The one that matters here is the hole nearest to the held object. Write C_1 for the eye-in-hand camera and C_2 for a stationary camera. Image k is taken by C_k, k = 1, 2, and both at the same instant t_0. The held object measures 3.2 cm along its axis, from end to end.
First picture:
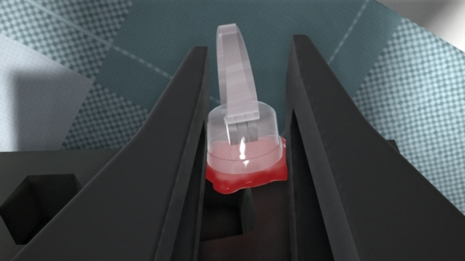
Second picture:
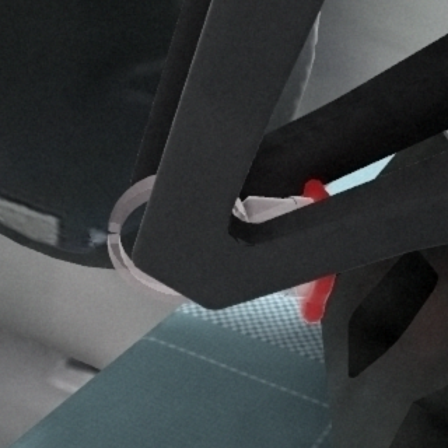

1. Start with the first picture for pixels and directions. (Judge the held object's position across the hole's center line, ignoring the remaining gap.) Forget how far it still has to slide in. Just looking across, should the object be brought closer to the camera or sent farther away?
closer
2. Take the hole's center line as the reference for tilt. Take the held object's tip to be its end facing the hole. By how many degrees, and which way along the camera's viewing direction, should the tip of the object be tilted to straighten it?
25° away from the camera
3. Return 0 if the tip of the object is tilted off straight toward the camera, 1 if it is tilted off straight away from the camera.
0
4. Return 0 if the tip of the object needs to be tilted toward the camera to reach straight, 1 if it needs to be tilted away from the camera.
1
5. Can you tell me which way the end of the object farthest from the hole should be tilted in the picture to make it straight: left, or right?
Right
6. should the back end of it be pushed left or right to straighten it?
right
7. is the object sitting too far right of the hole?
yes
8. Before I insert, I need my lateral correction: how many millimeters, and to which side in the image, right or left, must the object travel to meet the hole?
7.7 mm, left
